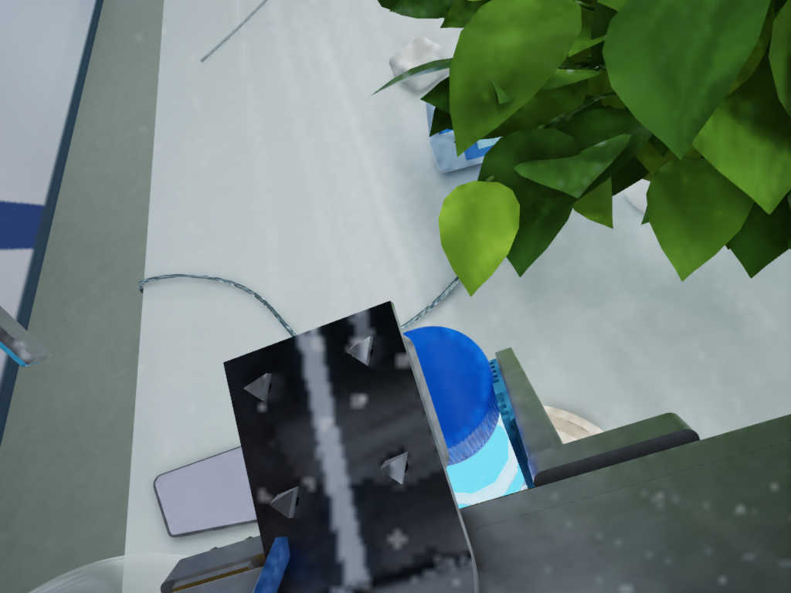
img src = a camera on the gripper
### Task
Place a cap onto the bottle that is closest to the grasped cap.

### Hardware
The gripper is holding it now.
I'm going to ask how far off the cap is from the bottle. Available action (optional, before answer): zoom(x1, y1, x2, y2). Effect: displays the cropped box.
zoom(310, 280, 550, 520)
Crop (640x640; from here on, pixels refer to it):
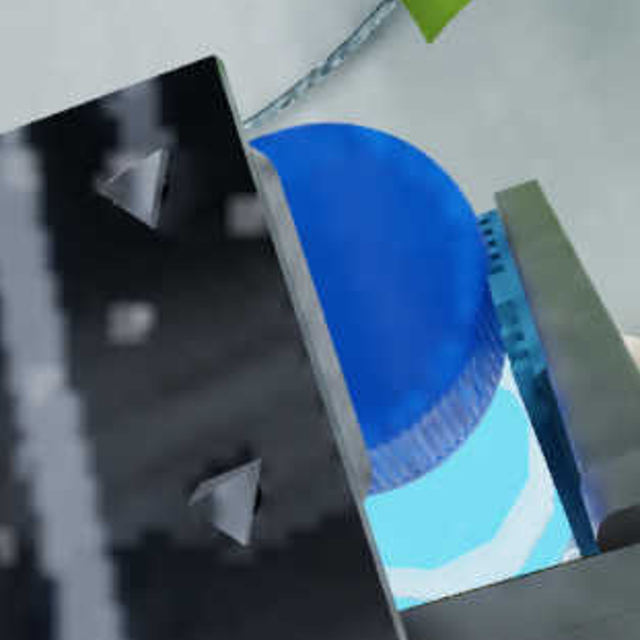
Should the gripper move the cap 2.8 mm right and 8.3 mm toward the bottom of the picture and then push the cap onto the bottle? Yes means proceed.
Yes. It's already straight, so go ahead.
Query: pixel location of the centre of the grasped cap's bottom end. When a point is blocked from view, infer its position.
(346, 334)
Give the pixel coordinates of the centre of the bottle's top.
(407, 441)
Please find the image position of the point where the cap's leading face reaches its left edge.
(194, 350)
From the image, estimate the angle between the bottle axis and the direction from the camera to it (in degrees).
18.1°
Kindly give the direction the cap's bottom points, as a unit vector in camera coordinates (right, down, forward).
[0.30, 0.50, 0.81]
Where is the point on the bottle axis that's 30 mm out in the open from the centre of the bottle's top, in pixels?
(354, 376)
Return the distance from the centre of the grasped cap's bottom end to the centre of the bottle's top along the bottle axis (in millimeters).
20.9 mm
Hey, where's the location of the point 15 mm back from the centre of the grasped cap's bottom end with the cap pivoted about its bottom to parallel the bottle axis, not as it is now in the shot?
(315, 293)
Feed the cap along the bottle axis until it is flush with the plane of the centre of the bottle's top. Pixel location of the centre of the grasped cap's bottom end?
(382, 382)
